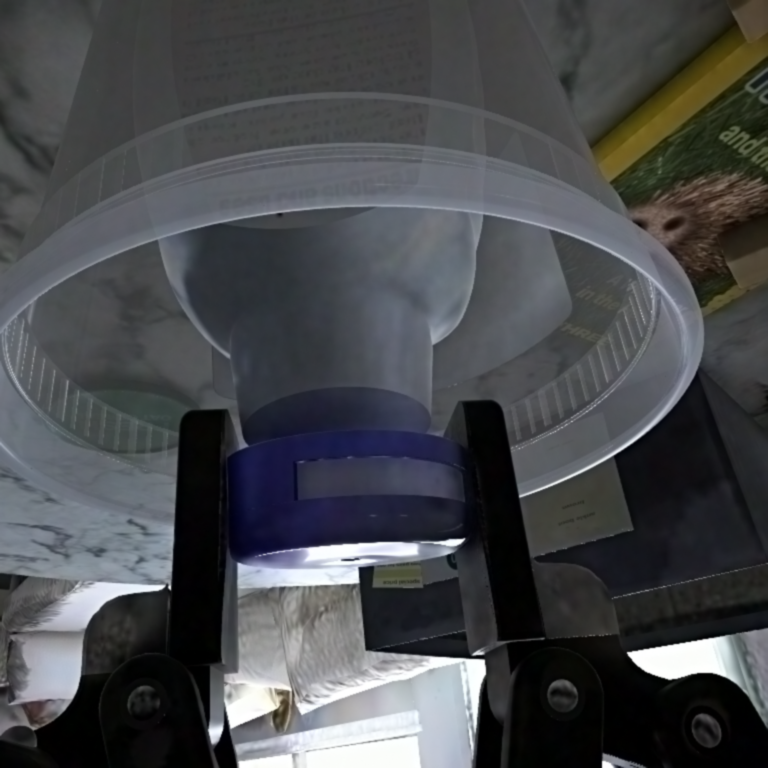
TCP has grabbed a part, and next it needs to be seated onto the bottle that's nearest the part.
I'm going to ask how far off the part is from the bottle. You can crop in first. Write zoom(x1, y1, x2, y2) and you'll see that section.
zoom(170, 270, 570, 670)
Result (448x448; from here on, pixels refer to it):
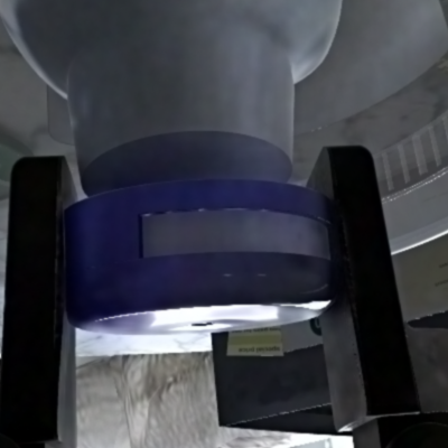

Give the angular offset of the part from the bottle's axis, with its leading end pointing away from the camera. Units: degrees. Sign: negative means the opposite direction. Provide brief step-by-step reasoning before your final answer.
If it were straight, the part would be seen about 68° from end-on
It's seen about 77° from end-on
Its back end leans 77 - 68 = 9° away from the camera, so its leading end points toward the camera
Answer: -9

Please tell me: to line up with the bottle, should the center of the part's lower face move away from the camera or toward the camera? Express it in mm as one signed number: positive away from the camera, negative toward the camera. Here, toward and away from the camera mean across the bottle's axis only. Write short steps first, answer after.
Leading end at (197, 216), bottle at (187, 180)
Gap along the axis ≈ 3.6 mm
Pushed straight on, it lands at (195, 193)
Its miss has a component of 13.8 px away from the camera
Scale that way ≈ 2.78 px/mm
Offset = 13.8 / 2.78 = 5.0 mm
Answer: -5.0

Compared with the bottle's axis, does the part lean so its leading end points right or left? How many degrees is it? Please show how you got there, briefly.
Leading end at (197, 216)
10 mm back along its center line: (200, 284)
If it were straight, that would be at (202, 281)
The difference has a component of 1.9 px left
At about 7.02 px/mm, that's 1.9 / 7.02 = 0.3 mm
Its back end leans asin(0.3 / 10) = 2° that way, so its leading end points right
Answer: 2° right
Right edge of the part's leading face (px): (331, 208)
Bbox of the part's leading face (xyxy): [58, 177, 332, 244]
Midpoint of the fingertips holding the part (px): (192, 166)
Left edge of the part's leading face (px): (60, 223)
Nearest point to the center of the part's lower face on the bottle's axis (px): (189, 203)
